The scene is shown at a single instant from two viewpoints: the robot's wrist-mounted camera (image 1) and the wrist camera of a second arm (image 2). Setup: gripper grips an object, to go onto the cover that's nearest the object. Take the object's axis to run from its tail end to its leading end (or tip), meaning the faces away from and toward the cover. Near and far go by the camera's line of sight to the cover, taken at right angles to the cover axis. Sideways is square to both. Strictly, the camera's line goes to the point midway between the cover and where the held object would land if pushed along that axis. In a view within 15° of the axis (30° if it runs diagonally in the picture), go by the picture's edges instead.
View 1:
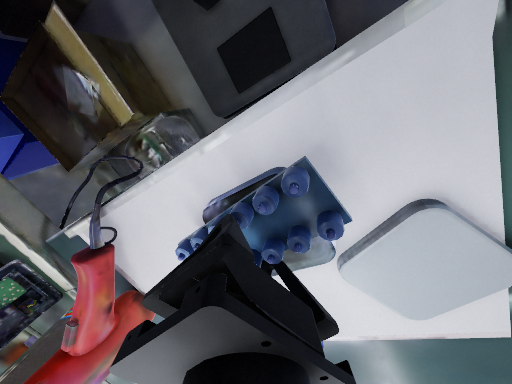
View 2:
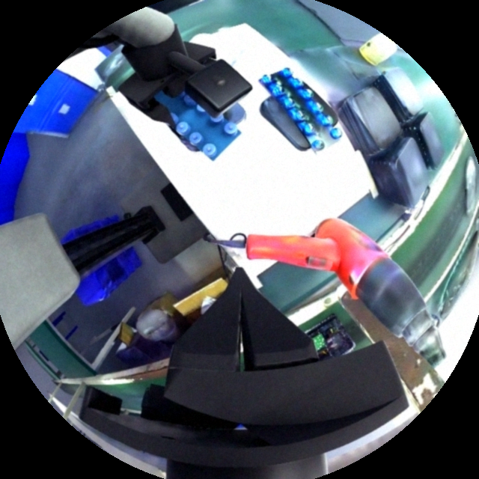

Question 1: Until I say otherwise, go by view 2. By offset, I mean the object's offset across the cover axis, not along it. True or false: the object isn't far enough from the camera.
True
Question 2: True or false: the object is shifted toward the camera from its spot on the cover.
True
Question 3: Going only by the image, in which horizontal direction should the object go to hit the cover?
Rightward
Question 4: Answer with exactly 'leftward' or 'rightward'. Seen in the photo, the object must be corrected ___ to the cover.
rightward
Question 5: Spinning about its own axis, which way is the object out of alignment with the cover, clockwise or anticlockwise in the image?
It's out anticlockwise.
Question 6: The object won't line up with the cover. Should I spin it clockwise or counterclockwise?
Spin it 8° clockwise.
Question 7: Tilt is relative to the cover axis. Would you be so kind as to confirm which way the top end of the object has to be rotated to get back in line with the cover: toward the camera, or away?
Away
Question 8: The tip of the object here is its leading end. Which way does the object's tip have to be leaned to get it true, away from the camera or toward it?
Toward
